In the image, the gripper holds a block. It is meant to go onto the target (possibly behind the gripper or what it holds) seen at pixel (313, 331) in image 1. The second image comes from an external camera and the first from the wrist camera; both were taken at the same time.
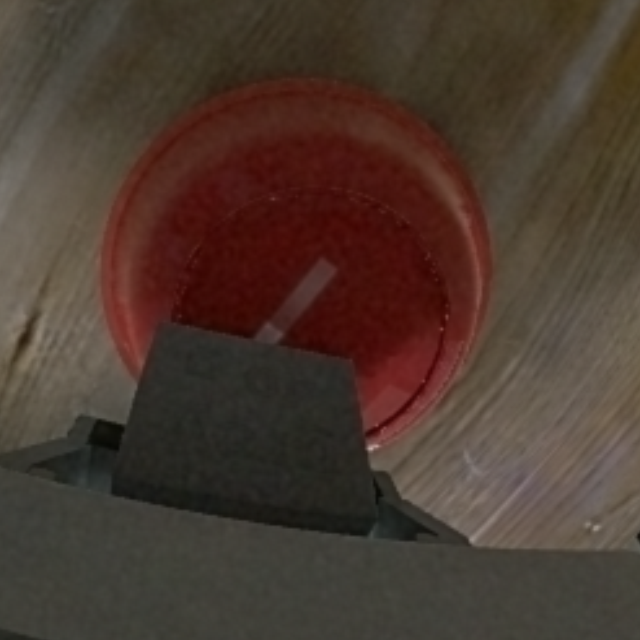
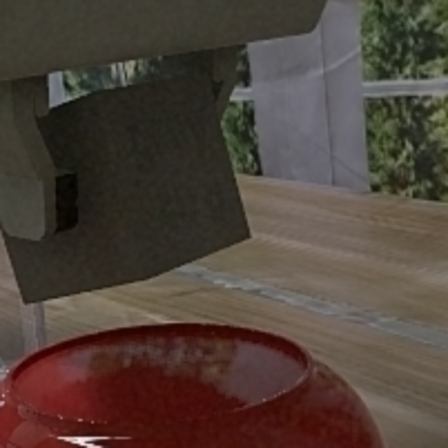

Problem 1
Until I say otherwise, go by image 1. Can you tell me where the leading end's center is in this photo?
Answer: (236, 412)
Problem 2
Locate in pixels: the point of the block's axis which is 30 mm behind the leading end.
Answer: (229, 492)
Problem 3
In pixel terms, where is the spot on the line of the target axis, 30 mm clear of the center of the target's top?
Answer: (324, 369)
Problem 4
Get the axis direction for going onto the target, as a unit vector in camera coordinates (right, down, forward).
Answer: [-0.01, -0.29, 0.96]
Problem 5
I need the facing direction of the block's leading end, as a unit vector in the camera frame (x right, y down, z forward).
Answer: [0.02, -0.52, 0.85]
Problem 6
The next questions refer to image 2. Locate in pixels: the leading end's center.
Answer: (138, 271)
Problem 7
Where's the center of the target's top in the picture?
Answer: (158, 369)
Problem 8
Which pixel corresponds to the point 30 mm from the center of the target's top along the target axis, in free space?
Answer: (151, 269)
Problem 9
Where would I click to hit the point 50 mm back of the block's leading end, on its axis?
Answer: (93, 115)
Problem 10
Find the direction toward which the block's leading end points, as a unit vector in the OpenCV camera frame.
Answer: [0.28, 0.95, 0.15]
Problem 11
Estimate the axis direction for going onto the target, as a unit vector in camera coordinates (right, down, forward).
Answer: [0.07, 0.95, 0.30]
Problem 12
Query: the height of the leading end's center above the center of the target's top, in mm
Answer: 23.0 mm
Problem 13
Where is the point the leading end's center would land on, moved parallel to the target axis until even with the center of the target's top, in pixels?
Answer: (143, 341)
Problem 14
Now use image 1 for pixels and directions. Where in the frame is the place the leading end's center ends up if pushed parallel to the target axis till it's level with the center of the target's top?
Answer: (238, 378)
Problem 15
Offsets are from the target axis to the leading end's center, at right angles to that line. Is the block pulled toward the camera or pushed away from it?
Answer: pushed
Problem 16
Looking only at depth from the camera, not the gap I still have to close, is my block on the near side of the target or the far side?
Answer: It's on the far side.
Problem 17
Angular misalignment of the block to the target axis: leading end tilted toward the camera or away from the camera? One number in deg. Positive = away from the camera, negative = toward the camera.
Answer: -14
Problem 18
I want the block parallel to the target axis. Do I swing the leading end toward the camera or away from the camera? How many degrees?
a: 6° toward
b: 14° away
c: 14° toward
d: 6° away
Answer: b
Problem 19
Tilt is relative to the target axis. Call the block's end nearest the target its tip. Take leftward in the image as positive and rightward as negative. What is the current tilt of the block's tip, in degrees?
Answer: -3°
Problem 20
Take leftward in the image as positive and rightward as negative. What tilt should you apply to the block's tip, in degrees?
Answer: 3°
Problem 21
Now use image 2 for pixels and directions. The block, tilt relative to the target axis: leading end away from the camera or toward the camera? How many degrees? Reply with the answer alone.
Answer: Toward, 8°
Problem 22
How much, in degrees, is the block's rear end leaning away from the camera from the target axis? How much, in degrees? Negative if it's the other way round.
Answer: 8
